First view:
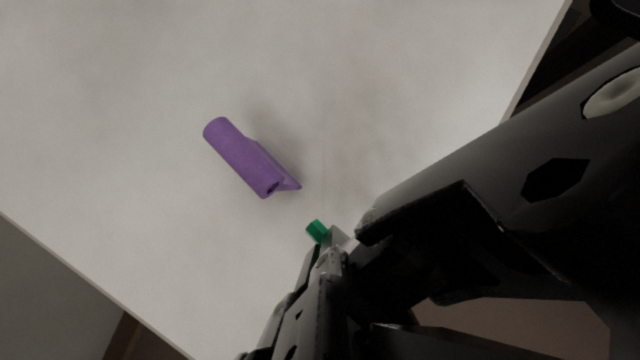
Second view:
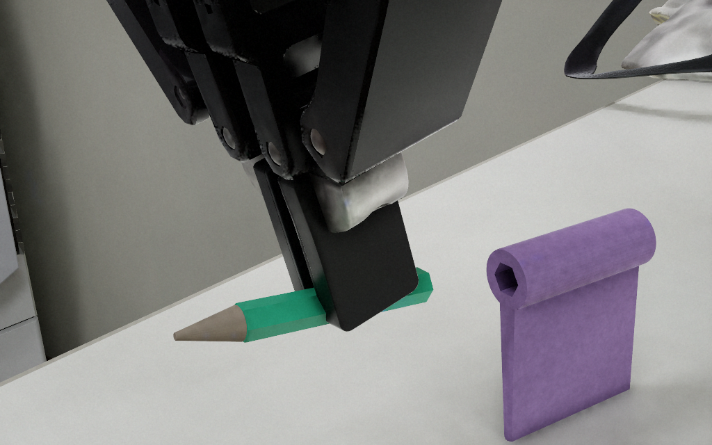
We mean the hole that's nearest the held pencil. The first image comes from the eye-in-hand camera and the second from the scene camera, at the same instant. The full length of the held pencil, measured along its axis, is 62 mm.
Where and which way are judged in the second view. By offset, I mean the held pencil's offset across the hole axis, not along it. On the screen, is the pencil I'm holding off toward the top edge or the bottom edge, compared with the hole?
top

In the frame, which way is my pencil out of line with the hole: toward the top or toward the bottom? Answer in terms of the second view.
top

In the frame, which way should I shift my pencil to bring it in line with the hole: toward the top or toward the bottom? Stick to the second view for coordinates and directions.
bottom

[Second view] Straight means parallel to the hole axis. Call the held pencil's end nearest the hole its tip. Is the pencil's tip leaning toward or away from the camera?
It's leaning away from the camera.

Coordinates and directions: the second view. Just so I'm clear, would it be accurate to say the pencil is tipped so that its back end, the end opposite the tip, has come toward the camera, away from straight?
Yes

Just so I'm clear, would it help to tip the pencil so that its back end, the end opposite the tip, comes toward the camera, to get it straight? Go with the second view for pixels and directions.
No

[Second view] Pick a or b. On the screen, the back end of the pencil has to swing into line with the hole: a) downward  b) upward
a

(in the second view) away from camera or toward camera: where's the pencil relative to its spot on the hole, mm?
toward camera, 6.1 mm
